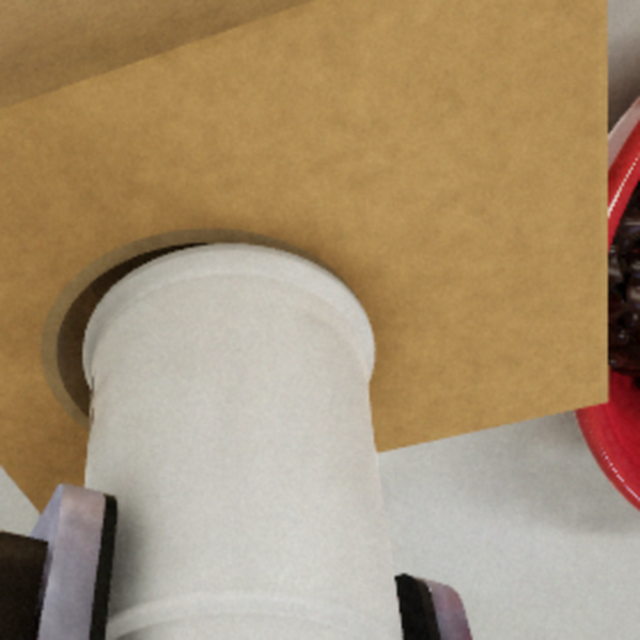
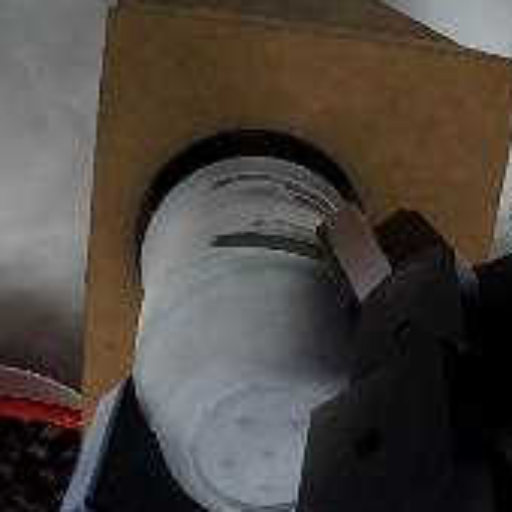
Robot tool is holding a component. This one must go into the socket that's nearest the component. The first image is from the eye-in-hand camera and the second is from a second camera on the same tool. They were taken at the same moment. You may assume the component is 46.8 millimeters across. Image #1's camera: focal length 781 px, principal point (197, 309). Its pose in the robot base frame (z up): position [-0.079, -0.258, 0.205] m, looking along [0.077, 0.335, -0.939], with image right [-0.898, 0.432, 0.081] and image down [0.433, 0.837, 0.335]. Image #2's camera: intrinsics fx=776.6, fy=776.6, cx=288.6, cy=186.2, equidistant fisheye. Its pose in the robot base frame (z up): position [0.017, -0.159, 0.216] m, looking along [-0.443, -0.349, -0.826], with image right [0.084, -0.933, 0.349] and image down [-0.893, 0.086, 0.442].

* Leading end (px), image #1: (227, 356)
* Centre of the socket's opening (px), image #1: (206, 362)
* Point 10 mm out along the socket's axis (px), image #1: (207, 408)
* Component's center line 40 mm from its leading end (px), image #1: (233, 581)
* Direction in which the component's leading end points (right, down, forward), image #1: [0.01, -0.66, 0.75]
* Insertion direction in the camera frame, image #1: [-0.01, -0.66, 0.75]
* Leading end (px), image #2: (253, 265)
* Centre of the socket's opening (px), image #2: (251, 245)
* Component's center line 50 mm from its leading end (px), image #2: (262, 372)
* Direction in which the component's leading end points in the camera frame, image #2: [-0.07, -0.22, 0.97]
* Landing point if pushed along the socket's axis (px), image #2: (253, 264)
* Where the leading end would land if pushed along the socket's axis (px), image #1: (227, 353)

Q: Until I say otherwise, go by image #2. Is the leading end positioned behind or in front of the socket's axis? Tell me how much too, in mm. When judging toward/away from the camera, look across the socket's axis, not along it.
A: Behind, 4.1 mm

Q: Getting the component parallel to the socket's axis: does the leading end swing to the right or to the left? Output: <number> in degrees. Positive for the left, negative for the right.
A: -1

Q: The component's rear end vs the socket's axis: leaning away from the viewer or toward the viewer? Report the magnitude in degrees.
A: Toward, 1 deg

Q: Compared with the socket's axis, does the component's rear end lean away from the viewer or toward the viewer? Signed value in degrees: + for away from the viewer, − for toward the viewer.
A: -1
